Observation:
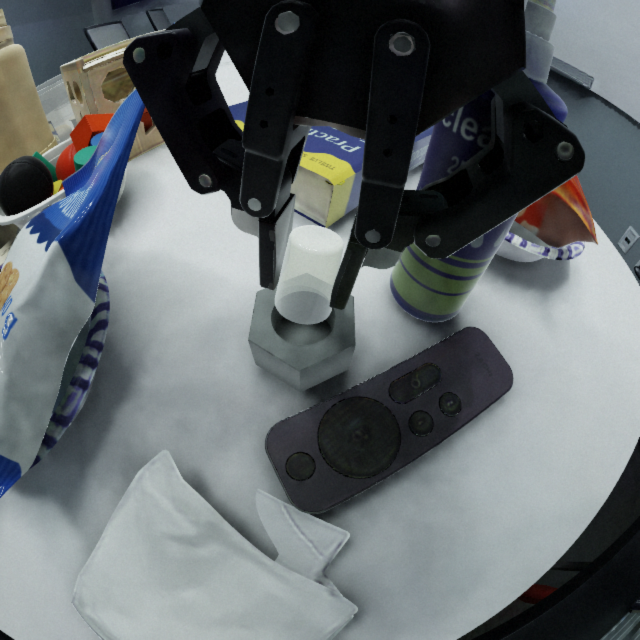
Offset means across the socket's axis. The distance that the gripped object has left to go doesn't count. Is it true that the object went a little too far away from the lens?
Yes

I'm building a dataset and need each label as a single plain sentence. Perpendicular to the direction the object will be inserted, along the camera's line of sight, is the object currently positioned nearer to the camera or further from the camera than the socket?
It is positioned further from the camera.

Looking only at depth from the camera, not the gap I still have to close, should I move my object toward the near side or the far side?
Toward the near side.

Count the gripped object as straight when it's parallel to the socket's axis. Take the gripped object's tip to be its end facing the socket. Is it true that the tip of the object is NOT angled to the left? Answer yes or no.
no

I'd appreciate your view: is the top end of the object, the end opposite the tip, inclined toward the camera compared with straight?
No

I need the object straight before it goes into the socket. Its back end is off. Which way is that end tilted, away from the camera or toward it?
Away from the camera.
